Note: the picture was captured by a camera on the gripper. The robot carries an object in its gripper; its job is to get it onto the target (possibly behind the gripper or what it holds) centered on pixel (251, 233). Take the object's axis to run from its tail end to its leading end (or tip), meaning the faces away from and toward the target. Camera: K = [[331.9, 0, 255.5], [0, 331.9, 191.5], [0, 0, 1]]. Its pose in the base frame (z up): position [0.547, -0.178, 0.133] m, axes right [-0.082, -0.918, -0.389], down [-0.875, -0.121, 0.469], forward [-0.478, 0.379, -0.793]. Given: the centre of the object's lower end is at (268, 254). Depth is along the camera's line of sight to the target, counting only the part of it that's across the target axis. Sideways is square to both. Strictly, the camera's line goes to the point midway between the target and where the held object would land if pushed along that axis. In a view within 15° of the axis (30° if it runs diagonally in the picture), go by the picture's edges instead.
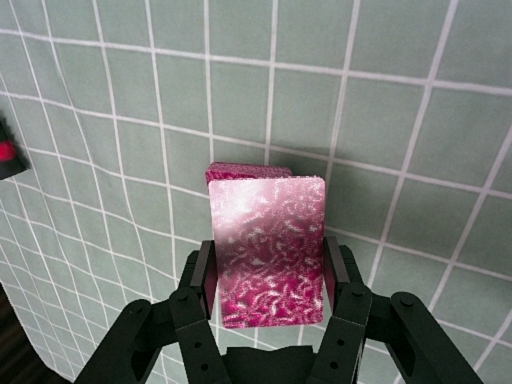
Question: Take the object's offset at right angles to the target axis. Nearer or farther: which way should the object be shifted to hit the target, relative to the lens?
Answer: Farther
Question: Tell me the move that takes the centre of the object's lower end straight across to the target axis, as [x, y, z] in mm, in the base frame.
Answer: [-12.4, 25.0, 0.0]
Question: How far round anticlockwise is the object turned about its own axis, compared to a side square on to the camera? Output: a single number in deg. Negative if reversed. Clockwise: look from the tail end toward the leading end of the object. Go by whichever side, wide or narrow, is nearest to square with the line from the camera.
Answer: 3
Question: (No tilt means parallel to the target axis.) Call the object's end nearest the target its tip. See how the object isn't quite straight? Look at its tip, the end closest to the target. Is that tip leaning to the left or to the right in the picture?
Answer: Left
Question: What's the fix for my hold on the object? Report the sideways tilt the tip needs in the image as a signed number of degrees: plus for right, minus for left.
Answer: 13°
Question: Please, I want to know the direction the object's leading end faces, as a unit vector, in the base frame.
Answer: [-0.19, 0.36, -0.91]
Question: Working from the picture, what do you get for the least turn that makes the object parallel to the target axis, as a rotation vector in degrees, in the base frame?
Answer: [-21, -11, 0]
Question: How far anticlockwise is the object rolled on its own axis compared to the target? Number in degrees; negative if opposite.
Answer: 1
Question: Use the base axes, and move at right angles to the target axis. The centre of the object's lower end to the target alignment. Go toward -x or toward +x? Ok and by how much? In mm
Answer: -x, 12 mm
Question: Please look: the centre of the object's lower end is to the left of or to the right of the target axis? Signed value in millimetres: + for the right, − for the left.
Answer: 15
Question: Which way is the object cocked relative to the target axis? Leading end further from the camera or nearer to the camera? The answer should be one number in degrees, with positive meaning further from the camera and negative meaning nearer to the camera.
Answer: 21
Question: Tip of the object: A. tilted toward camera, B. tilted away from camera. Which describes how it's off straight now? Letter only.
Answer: B
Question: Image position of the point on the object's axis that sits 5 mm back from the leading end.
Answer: (268, 258)
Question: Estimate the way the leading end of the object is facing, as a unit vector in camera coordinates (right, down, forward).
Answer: [0.04, -0.30, 0.95]
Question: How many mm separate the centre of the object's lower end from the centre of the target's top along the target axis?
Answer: 31 mm
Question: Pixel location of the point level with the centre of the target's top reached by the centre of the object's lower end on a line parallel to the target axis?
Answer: (286, 224)
